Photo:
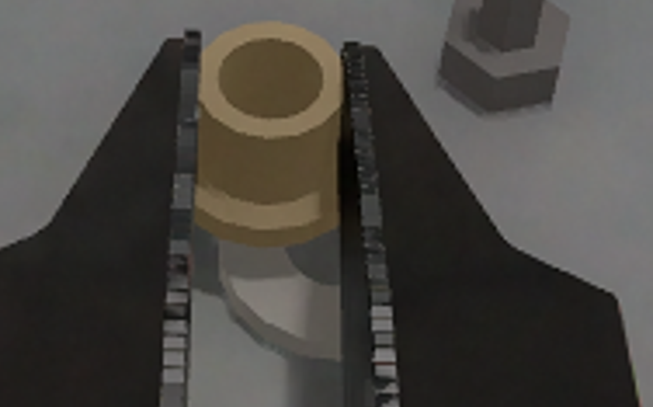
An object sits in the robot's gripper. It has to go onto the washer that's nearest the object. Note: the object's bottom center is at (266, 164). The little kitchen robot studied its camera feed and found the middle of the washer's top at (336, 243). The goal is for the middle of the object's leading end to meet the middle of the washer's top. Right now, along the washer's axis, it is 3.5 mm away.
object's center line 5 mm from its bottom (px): (268, 117)
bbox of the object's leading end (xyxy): [164, 87, 366, 246]
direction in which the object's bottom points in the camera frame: [-0.06, 0.71, 0.70]
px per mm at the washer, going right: 14.7
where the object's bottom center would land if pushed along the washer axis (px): (263, 195)
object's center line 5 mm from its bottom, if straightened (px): (269, 118)

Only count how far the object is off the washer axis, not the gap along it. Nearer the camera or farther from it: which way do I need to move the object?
Nearer the camera.

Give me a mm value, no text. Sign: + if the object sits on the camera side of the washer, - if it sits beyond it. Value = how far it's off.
-3.5

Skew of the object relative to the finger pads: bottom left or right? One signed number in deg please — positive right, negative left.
0

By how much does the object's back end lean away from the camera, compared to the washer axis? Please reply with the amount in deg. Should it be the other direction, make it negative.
+1
